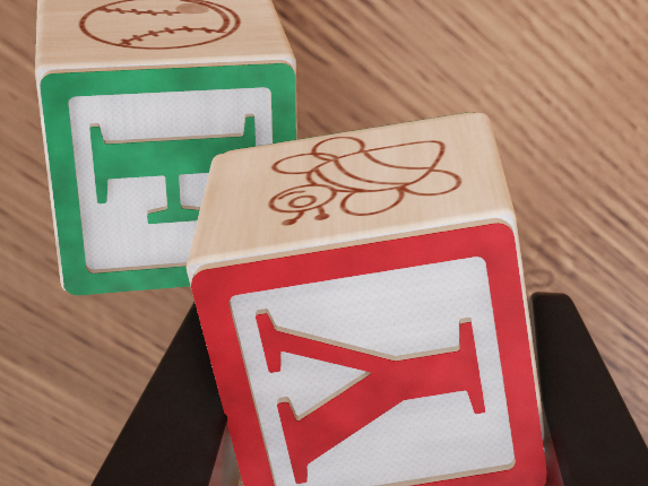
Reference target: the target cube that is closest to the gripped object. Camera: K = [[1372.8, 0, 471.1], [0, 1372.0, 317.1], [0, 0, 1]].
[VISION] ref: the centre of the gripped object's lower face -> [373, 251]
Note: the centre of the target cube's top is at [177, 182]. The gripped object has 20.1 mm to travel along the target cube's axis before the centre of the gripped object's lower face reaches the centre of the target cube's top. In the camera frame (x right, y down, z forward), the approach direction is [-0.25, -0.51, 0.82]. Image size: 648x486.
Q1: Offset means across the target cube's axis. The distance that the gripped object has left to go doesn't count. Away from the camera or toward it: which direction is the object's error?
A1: Away from the camera.

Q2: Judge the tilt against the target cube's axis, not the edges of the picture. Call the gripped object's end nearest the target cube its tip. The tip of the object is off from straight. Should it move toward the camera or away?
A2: toward

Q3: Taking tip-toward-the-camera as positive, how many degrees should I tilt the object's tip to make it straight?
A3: 6 degrees
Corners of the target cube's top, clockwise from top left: [37, 73], [295, 62], [299, 277], [64, 297]

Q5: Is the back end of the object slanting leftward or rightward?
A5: It slants leftward.
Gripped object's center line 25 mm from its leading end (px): [377, 362]
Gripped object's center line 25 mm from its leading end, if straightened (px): [423, 373]
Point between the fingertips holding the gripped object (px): [371, 308]
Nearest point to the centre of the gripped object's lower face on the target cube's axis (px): [191, 262]

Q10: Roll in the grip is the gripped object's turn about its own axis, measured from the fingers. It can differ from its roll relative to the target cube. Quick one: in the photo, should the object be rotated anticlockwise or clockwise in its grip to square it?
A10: It should be rotated clockwise in its grip.
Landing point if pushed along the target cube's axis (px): [341, 175]

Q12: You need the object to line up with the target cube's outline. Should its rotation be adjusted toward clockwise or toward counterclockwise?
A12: It should be adjusted toward clockwise.
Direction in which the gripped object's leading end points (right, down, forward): [-0.08, -0.46, 0.88]
